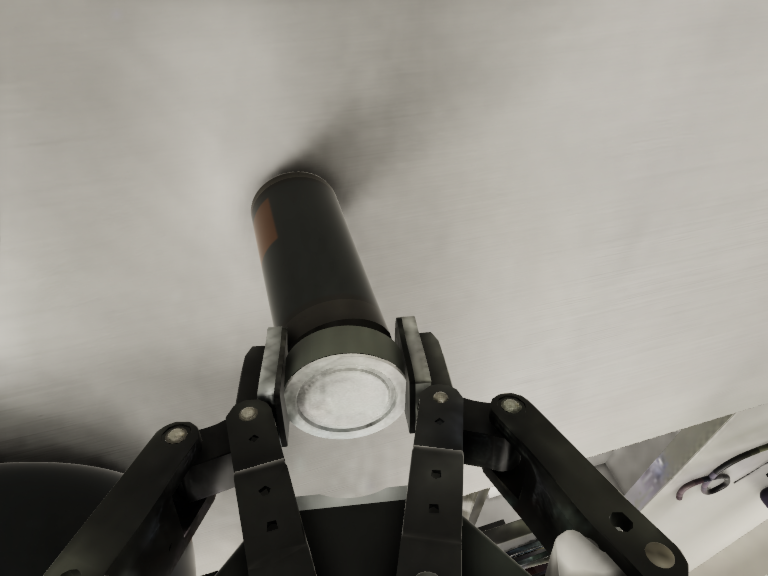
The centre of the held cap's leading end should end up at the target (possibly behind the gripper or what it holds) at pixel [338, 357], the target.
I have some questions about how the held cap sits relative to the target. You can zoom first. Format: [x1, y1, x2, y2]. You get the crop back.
[260, 220, 460, 420]
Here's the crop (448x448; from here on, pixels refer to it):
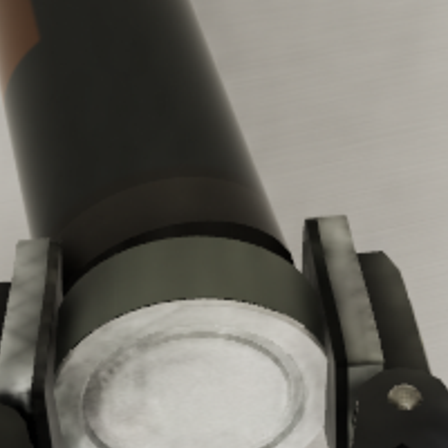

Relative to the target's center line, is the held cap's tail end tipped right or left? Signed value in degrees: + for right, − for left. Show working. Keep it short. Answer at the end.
Leading end at (189, 336)
10 mm back along its center line: (193, 388)
If it were straight, that would be at (206, 392)
The difference has a component of 11.0 px left
At about 7.05 px/mm, that's 11.0 / 7.05 = 1.6 mm
Its tail end leans asin(1.6 / 10) = 9° that way, so its leading end points right
So: -9

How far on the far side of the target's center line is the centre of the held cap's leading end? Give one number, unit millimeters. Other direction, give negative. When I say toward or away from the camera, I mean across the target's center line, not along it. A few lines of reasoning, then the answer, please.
Leading end at (189, 336), target at (176, 307)
Gap along the axis ≈ 10.3 mm
Pushed straight on, it lands at (173, 282)
Its miss has a component of 23.9 px toward the camera
Scale that way ≈ 3.79 px/mm
Offset = 23.9 / 3.79 = 6.3 mm
So: -6.3

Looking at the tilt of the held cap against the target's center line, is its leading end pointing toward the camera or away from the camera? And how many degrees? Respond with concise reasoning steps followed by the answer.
Leading end at (189, 336)
10 mm back along its center line: (193, 388)
If it were straight, that would be at (206, 392)
The difference has a component of 5.8 px toward the camera
At about 3.72 px/mm, that's 5.8 / 3.72 = 1.6 mm
Its tail end leans asin(1.6 / 10) = 9° that way, so its leading end points away from the camera
So: away, 9 degrees

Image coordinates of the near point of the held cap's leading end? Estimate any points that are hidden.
(164, 239)

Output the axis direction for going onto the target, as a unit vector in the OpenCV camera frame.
[-0.29, -0.70, 0.66]

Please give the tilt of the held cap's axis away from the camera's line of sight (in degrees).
47 degrees

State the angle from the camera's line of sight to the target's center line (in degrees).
54 degrees
